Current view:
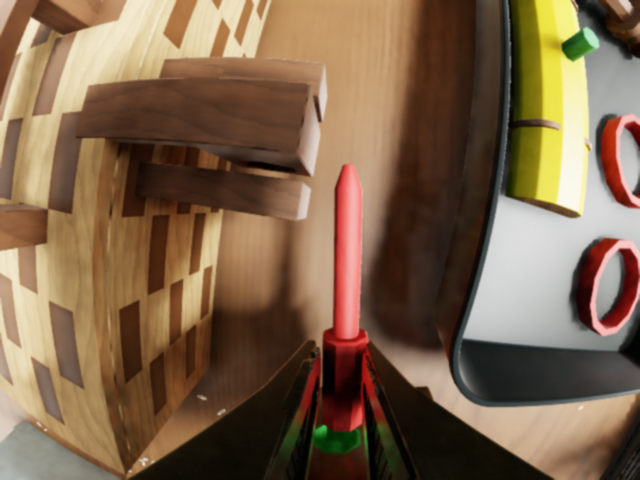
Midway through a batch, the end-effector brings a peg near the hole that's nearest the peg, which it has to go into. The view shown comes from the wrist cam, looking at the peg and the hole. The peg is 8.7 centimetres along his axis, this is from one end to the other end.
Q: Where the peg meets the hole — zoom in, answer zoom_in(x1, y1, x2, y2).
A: zoom_in(240, 290, 430, 480)
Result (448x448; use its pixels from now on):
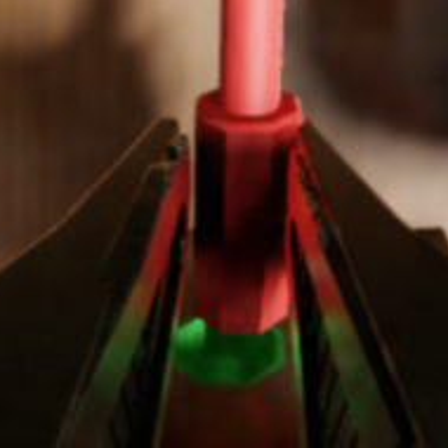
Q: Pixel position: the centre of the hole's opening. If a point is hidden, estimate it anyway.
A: [225, 346]
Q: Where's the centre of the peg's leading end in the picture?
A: [239, 307]
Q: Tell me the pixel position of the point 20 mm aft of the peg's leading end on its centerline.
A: [244, 203]
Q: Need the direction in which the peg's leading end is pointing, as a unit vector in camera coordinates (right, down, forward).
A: [0.00, 0.99, 0.12]
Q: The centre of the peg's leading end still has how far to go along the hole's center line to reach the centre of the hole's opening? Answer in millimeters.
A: 7.2 mm
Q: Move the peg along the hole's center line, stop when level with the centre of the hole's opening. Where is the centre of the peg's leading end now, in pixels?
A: [236, 339]
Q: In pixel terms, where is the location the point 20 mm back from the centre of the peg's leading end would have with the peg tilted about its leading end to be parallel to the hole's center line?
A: [246, 201]
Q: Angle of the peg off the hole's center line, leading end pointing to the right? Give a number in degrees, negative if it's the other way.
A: 1
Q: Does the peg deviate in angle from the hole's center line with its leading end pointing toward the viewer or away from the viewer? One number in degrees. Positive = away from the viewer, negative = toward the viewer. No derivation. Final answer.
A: 1
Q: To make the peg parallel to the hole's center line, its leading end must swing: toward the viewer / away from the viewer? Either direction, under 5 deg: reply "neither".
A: neither
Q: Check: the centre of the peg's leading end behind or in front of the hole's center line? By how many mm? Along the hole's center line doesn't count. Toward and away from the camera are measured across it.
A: 1.8 mm behind
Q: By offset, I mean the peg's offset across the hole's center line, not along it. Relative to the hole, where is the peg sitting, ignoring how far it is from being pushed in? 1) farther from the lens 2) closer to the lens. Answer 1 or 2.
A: 1
